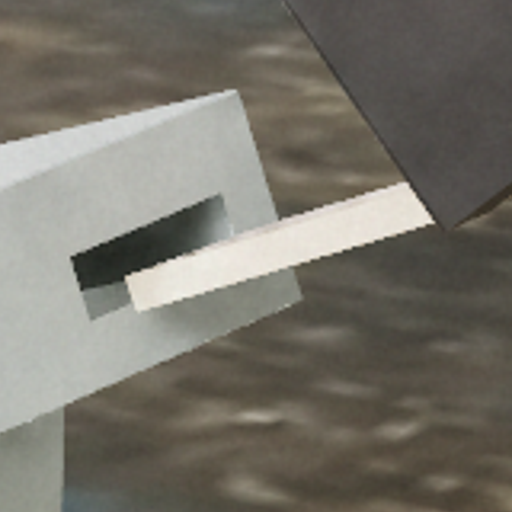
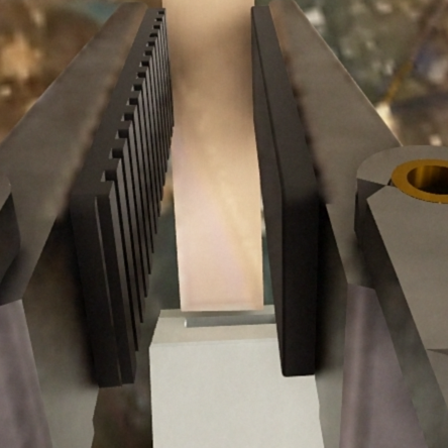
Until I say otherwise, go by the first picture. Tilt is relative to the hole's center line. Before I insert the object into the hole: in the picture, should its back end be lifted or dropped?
Dropped

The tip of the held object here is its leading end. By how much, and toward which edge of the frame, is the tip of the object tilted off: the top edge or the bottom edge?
3.5° toward the bottom edge

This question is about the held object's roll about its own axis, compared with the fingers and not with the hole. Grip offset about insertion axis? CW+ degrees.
+2.0°

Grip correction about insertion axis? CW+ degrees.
-2.0°

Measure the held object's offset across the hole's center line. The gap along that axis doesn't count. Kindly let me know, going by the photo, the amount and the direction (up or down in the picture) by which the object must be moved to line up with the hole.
Up, 1.6 mm

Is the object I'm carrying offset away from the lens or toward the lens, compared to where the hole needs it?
It's offset away from the lens.

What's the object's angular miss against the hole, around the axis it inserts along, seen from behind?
2.0 degrees clockwise
